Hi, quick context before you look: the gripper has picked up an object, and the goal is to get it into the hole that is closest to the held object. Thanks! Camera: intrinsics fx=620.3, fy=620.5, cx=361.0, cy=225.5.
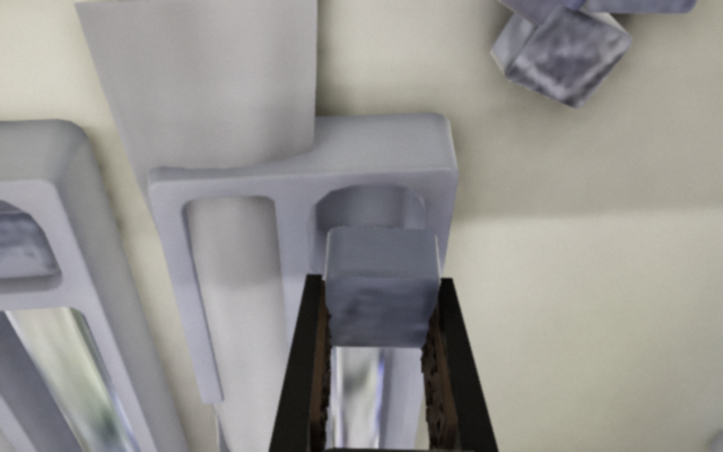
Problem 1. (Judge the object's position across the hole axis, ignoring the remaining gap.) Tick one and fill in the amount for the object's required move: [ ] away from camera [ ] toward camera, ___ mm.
Away from camera, 16.7 mm
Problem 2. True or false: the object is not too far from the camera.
True
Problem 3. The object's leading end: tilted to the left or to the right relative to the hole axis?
Right
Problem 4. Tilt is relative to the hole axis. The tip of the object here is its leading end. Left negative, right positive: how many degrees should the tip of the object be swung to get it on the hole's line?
-8°
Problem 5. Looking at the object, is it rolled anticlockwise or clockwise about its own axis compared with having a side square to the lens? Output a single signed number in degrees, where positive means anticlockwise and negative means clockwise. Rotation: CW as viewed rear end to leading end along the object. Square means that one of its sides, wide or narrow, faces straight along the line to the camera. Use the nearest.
-4
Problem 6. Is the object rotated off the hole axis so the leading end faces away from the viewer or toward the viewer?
Toward
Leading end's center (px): (379, 263)
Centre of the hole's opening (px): (368, 238)
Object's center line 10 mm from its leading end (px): (379, 293)
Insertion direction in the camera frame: [-0.12, -0.66, 0.74]
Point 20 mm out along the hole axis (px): (376, 284)
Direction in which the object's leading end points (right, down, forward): [0.01, -0.74, 0.67]
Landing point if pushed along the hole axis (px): (366, 198)
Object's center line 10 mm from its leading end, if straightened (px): (384, 290)
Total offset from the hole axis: 16.8 mm
